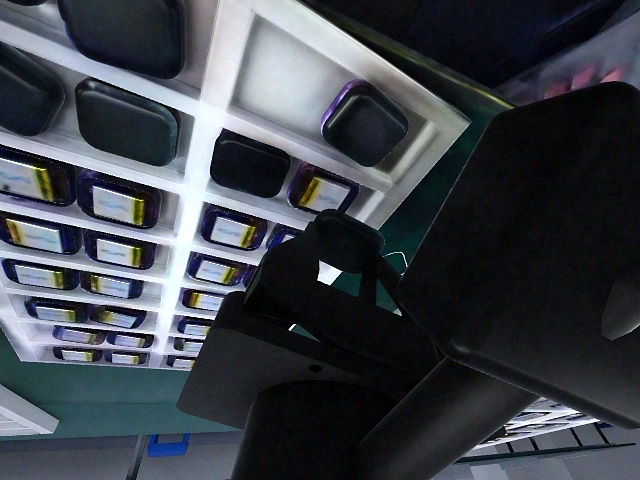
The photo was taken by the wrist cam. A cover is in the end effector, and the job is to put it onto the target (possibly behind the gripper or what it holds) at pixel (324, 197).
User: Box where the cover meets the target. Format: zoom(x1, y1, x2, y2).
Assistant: zoom(250, 140, 390, 280)
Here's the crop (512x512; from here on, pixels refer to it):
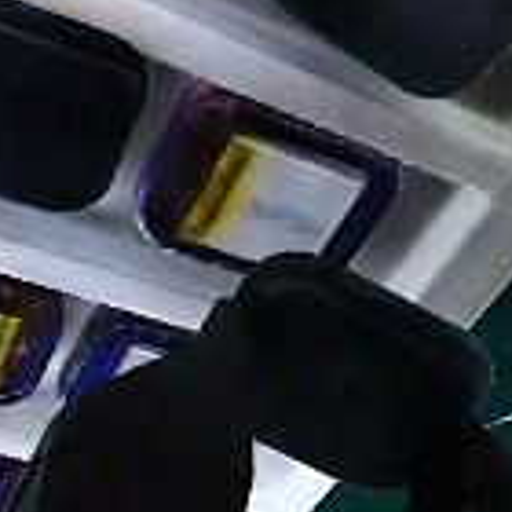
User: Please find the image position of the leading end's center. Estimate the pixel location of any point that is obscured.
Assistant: (339,377)
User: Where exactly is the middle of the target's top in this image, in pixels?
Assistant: (271,212)
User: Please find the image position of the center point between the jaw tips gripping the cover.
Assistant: (332,380)
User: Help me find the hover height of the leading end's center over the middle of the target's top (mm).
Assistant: 38.3 mm
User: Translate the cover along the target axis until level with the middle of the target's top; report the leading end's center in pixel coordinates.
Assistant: (309,235)
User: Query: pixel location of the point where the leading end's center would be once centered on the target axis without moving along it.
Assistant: (296,354)
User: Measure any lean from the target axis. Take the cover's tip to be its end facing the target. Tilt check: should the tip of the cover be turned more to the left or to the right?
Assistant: left
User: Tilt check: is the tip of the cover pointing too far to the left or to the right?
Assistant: right
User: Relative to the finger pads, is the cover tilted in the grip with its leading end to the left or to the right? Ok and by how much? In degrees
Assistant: Hard to tell from this view: probably between 26° left and 11° right. A closer look or another angle would help.
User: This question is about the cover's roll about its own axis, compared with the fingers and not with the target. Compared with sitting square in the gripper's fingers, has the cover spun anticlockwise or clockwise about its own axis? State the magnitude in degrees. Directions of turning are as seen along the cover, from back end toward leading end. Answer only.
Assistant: Anticlockwise, 1°
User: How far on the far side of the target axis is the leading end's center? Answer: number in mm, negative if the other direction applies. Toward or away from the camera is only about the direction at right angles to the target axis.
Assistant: 7.8
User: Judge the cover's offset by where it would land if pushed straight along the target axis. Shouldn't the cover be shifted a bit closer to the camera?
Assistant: Yes
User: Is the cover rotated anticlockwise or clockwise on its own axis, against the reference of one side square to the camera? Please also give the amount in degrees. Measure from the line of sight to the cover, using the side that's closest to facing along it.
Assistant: Clockwise, 24°
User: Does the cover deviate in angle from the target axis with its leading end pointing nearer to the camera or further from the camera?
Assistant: Further
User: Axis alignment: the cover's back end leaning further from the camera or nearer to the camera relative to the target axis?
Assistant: Nearer
